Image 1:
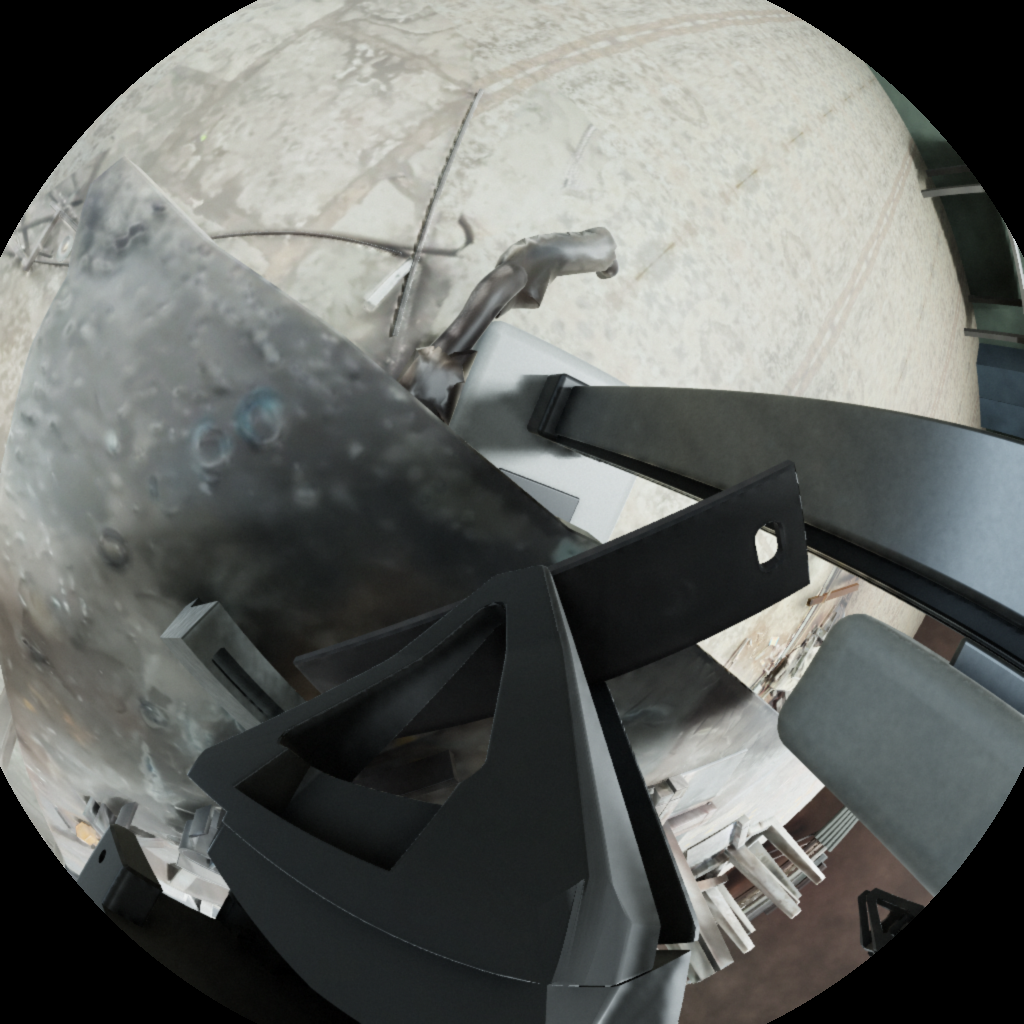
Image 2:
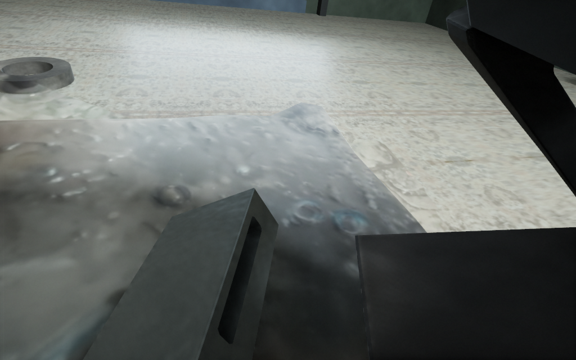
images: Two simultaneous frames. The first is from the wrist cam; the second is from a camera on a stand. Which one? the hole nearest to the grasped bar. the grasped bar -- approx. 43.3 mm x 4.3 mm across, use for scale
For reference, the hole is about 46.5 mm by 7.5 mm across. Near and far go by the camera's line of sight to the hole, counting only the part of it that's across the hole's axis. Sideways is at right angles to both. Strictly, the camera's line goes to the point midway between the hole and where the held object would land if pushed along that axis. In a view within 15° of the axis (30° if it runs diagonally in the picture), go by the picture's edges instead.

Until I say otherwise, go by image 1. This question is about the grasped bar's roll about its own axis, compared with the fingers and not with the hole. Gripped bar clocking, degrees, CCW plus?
-2°

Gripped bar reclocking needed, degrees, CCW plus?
+2°

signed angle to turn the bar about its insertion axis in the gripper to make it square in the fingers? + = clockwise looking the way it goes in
-2°

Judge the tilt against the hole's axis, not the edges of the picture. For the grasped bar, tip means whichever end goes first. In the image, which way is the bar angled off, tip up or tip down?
Tip down

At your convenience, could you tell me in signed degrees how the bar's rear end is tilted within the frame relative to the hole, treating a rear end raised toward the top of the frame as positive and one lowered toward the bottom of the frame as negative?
+15°

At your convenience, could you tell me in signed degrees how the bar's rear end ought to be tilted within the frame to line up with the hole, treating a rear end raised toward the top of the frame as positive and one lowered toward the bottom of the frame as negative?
-15°

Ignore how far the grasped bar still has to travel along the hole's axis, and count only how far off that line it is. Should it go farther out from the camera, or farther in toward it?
Farther in toward the camera, 13.6 mm.

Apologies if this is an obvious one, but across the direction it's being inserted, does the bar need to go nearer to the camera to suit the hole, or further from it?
nearer

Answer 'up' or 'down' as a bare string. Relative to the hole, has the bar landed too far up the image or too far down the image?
up

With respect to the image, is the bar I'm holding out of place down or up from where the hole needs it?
up

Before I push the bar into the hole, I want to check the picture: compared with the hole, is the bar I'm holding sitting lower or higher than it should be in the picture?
higher

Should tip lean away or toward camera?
away

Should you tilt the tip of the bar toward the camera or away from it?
away
